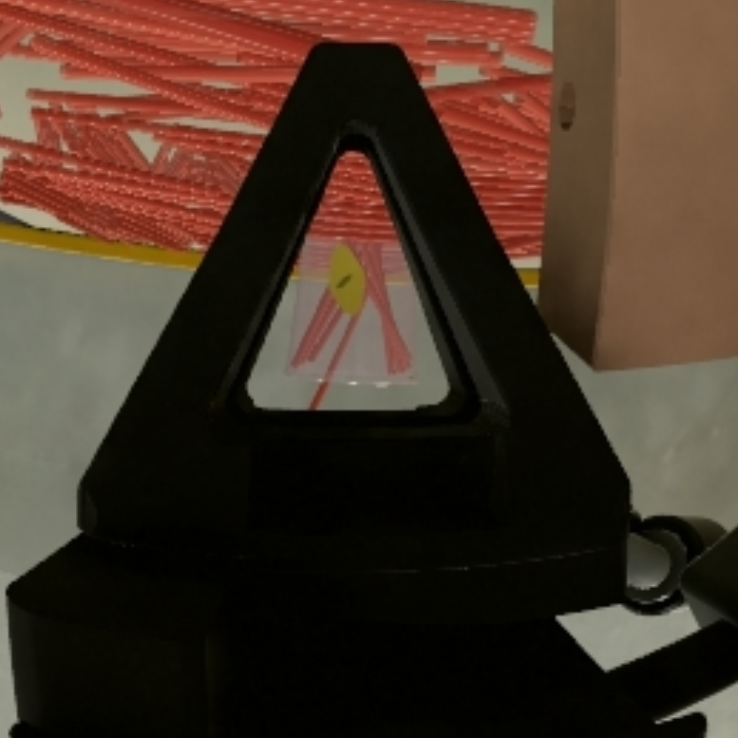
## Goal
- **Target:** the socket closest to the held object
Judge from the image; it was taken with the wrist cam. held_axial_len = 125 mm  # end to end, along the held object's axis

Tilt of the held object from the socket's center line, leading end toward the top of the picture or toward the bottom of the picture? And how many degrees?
12 deg down
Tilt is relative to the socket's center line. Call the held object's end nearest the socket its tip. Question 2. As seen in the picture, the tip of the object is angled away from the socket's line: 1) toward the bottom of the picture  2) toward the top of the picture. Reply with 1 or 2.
1
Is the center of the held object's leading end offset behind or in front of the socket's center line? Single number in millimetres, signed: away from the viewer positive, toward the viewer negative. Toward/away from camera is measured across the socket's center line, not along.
1.6
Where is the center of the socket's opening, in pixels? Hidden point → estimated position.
[566, 105]
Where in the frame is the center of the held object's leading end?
[420, 80]
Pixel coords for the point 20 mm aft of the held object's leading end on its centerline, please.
[305, 47]
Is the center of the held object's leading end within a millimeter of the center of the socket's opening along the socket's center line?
No
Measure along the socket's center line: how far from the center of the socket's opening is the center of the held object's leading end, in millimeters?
25.5 mm
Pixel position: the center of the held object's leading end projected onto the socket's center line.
[420, 97]
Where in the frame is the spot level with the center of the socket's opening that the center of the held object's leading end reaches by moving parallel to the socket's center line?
[564, 88]
